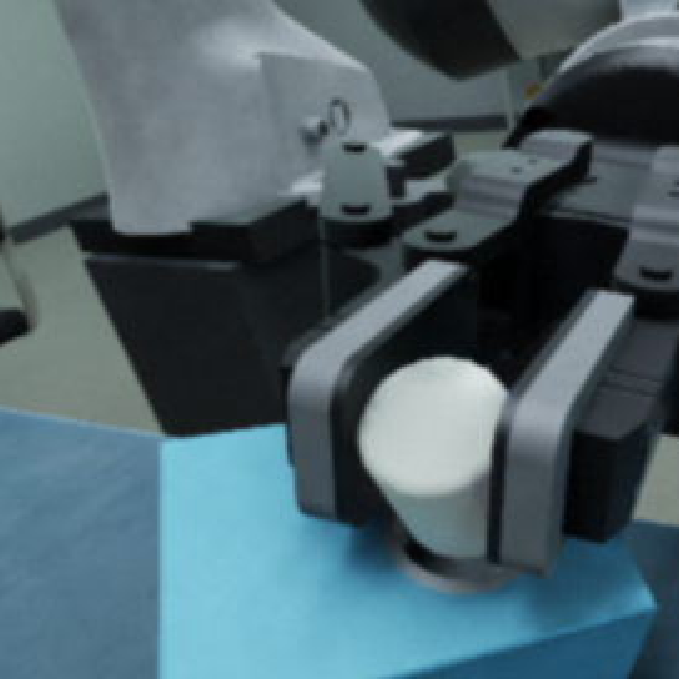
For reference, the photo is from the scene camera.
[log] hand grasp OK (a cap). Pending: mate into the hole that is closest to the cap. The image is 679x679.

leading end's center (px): [468, 496]
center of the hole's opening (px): [462, 521]
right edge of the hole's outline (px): [529, 527]
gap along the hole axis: 5.1 mm
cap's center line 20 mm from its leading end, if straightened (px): [480, 388]
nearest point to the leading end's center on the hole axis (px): [465, 498]
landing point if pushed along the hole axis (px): [465, 519]

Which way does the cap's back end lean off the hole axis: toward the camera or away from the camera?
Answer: toward

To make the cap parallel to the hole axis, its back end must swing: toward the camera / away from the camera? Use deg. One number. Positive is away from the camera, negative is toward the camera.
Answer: +16.8

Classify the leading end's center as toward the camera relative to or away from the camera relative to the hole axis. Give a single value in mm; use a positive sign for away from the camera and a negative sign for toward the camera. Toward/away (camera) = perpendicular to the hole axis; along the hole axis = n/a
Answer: +0.3

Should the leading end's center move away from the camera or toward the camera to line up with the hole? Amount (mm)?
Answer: toward, 0.3 mm

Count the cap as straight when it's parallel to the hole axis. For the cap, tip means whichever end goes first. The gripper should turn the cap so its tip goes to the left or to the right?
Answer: So the tip goes to the left.

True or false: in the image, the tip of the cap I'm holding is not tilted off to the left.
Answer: True
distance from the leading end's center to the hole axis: 0.5 mm
